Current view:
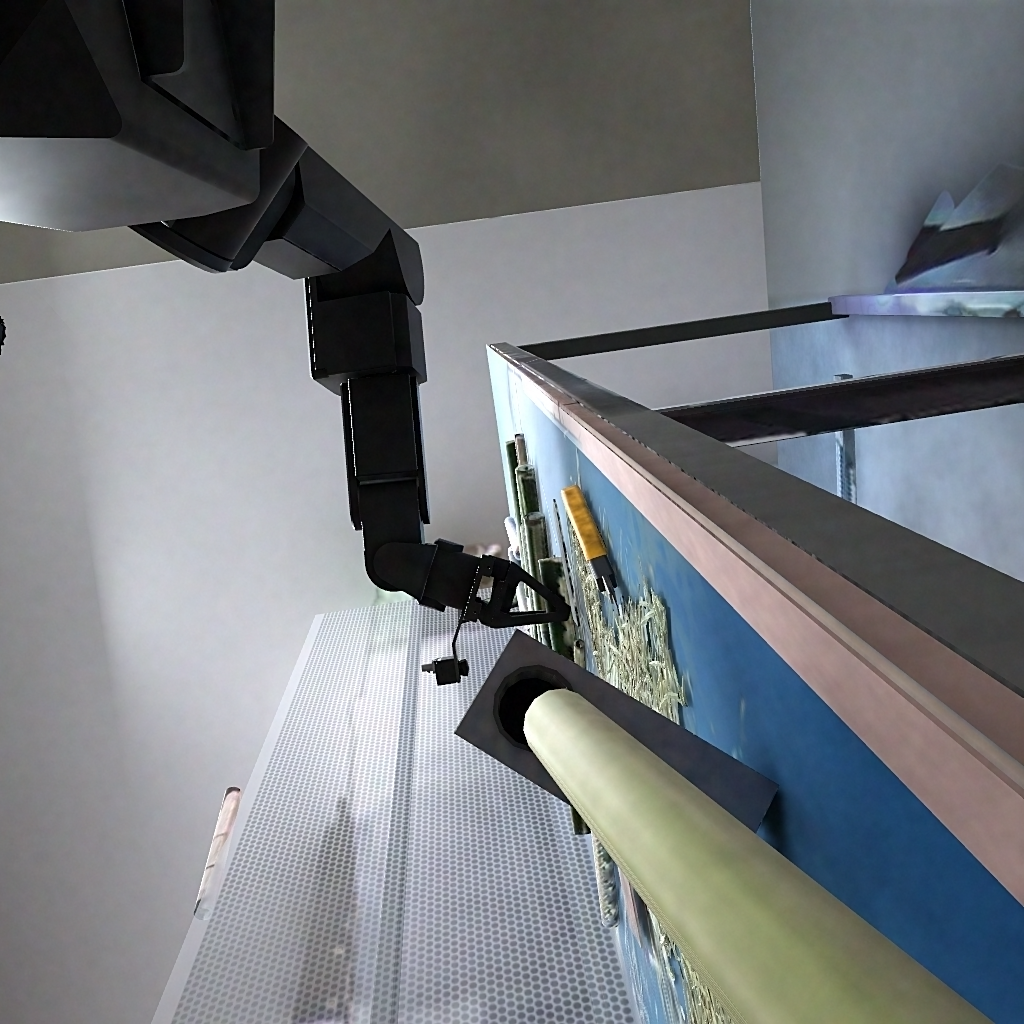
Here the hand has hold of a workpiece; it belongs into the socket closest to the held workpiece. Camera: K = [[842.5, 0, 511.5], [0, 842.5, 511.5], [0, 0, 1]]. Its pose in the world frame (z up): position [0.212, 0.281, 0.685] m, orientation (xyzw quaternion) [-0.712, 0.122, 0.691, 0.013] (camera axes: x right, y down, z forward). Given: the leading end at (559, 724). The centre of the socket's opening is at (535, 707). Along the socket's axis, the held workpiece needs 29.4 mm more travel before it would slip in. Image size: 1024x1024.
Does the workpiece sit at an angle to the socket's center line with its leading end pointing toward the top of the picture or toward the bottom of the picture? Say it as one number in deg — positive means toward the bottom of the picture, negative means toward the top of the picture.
-14
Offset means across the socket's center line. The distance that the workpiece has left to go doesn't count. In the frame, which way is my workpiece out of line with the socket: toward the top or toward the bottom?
bottom
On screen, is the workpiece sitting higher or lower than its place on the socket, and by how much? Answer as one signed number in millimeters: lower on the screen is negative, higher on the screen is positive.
-6.1 mm
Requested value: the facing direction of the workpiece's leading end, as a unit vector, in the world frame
[-0.97, 0.20, 0.13]
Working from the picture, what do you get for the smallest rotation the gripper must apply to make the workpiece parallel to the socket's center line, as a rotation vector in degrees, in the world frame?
[1, -7, 16]
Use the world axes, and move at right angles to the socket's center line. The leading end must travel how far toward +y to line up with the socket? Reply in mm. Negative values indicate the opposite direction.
+6.9
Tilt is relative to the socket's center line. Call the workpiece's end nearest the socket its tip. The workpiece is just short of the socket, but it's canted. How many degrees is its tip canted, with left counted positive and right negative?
+10°
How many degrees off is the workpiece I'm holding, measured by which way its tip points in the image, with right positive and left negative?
-10°
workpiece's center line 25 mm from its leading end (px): (580, 746)
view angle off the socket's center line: 3 degrees
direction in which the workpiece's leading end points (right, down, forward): [-0.17, 0.02, 0.99]
